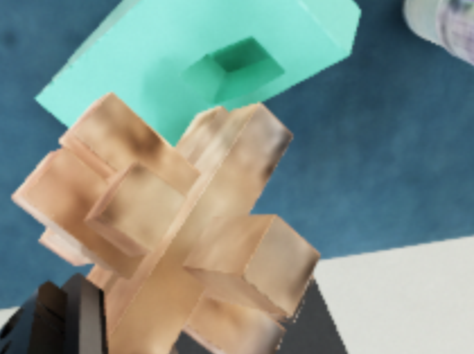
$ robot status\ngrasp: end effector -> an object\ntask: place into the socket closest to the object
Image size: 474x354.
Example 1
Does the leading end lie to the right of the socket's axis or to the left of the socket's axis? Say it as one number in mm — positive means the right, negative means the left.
9.3
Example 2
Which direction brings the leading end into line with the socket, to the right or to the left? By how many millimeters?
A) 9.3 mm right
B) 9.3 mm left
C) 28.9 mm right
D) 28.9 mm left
B
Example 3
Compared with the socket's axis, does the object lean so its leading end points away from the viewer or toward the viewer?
toward
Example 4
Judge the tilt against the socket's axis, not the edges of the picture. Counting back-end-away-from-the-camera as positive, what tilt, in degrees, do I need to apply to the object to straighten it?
-15 degrees
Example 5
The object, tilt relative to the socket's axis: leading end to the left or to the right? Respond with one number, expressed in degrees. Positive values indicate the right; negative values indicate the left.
7
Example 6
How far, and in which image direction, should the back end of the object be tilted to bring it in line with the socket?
7° to the right
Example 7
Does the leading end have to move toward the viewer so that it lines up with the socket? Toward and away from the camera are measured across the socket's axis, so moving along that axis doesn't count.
yes
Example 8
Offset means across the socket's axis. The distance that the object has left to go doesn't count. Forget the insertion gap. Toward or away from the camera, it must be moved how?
Toward the camera
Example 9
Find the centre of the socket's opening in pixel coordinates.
[229, 73]
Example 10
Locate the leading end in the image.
[243, 122]
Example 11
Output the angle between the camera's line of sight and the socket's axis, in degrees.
43
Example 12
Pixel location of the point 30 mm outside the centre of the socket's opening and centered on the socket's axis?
[191, 148]
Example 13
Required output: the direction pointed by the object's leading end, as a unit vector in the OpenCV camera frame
[0.50, -0.72, 0.48]
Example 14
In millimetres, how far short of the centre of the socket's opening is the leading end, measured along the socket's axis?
9.1 mm
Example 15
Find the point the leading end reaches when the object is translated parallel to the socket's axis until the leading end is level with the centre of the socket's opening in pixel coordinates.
[252, 101]
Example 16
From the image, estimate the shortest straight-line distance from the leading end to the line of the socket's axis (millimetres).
11.2
